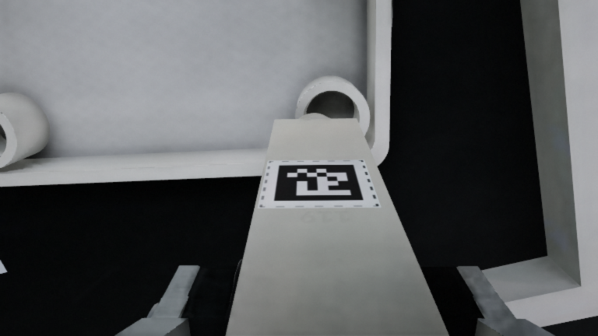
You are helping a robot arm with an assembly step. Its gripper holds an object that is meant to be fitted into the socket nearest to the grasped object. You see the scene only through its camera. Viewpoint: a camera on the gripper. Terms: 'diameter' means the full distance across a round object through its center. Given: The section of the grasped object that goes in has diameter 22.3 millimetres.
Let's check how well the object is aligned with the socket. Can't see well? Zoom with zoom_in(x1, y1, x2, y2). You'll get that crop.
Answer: zoom_in(220, 60, 410, 250)
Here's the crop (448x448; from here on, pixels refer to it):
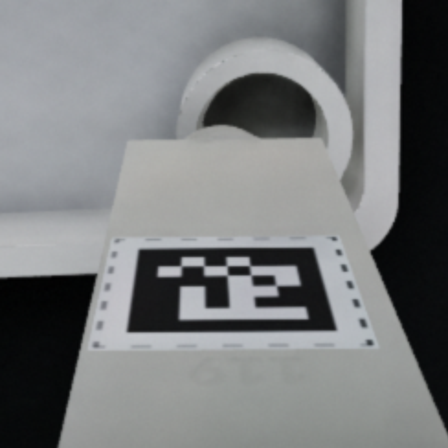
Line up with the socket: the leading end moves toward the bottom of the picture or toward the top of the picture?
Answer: up
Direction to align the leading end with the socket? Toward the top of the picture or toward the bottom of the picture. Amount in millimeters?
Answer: 7 mm up
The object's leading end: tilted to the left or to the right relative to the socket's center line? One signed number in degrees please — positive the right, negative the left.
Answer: -1.0
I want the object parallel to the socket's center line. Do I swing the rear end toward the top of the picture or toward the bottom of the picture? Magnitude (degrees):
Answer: 5.7° up
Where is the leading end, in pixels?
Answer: (220, 176)
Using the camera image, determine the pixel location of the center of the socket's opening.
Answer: (261, 139)
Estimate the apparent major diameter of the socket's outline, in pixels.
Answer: 132
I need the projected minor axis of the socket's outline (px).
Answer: 127
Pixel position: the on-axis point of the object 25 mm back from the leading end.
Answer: (224, 227)
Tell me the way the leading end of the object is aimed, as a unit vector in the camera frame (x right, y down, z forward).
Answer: [0.01, -0.40, 0.91]
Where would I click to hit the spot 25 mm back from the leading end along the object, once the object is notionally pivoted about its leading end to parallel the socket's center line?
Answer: (221, 212)
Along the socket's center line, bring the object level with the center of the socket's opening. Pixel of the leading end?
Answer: (220, 173)
